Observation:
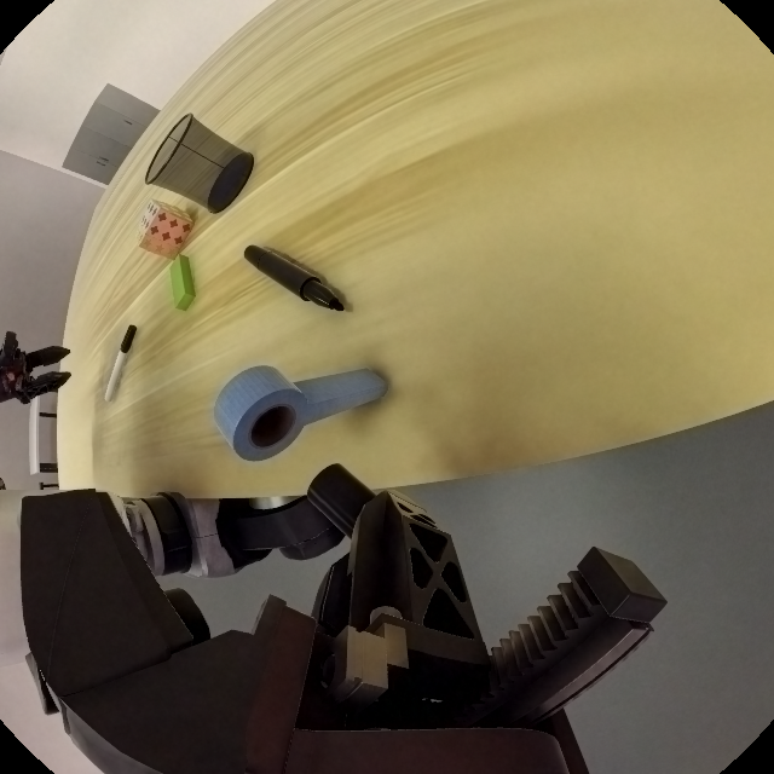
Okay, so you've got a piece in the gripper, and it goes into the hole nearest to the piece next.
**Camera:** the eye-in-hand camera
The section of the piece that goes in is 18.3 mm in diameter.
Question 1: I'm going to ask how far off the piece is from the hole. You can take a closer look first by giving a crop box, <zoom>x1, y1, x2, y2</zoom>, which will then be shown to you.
<zoom>230, 380, 380, 530</zoom>
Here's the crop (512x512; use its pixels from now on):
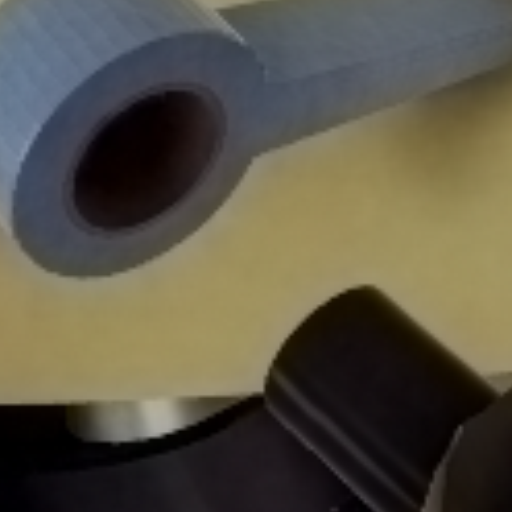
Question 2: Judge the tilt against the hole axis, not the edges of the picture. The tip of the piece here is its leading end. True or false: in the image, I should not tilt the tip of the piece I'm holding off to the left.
True
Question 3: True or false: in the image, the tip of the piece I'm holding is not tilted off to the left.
False
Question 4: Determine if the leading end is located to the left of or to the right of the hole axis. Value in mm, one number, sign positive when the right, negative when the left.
1
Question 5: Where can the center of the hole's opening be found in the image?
(147, 162)
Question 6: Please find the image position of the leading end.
(324, 348)
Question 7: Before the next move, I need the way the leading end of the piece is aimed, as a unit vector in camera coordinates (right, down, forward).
[-0.74, -0.50, 0.45]
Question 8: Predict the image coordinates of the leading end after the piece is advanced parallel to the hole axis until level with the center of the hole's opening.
(156, 164)
